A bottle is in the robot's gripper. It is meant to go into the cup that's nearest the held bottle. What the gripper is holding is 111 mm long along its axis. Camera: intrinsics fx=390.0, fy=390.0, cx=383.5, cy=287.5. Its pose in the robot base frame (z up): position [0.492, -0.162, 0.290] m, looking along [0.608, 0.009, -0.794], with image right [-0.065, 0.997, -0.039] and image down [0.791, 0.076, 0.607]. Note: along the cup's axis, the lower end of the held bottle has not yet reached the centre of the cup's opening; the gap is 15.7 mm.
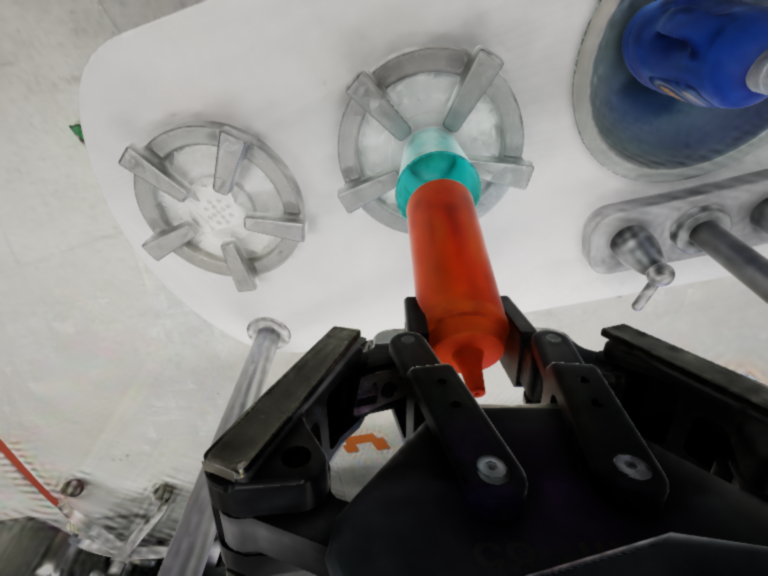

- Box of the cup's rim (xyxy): [397, 154, 478, 229]
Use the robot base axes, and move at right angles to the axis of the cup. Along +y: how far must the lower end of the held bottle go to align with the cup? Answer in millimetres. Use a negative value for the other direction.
0.1
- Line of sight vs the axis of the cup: 24°
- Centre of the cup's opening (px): x=437, y=194
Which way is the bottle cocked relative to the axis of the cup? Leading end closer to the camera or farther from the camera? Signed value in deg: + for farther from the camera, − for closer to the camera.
-8
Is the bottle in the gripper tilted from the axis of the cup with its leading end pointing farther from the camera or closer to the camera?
Closer
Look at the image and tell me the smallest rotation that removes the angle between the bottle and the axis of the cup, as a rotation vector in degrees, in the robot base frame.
[3, -8, 0]
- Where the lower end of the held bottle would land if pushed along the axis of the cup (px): x=437, y=195
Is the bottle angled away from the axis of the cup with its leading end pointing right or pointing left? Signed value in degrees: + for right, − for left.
-1
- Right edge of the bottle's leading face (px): x=473, y=200
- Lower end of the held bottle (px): x=439, y=207
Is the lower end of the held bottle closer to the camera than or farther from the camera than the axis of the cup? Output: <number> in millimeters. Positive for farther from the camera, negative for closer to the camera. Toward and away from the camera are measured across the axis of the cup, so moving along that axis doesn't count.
0.5
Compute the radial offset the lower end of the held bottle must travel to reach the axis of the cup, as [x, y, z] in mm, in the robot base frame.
[-0.6, 0.1, 0.0]
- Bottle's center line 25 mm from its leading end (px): x=445, y=236
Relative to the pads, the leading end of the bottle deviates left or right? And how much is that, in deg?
0°
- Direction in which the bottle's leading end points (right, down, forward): [-0.01, -0.71, 0.70]
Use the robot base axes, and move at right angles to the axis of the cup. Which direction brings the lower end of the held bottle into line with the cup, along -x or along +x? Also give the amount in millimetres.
0.6 mm -x
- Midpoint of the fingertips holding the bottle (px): x=454, y=316
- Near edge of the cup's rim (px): x=431, y=154
